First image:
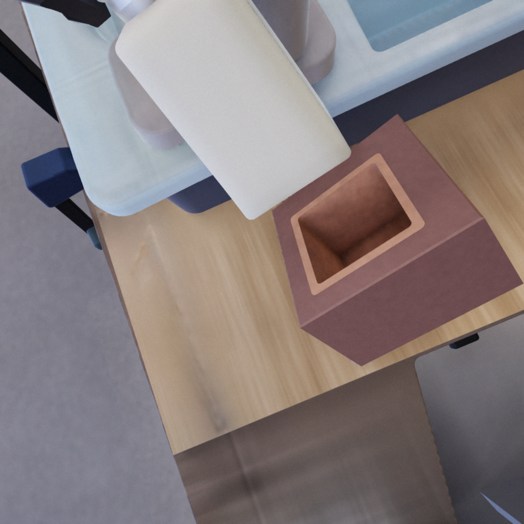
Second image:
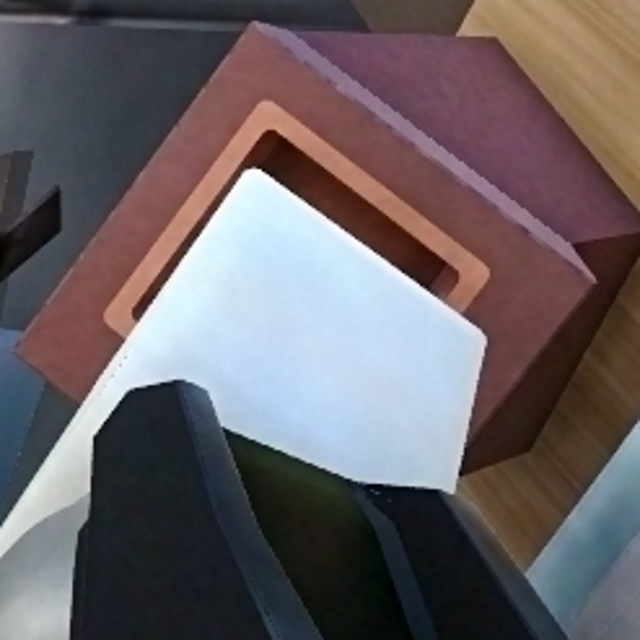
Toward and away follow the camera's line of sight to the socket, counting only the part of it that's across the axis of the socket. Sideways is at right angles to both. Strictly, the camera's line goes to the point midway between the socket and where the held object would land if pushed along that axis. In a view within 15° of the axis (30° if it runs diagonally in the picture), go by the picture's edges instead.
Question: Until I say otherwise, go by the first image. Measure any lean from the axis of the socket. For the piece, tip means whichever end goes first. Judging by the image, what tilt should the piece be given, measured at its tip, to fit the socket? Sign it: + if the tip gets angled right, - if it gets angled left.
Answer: 6.9°
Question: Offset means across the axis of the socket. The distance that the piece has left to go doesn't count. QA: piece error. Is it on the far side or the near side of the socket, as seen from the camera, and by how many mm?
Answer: Far side, 4.1 mm
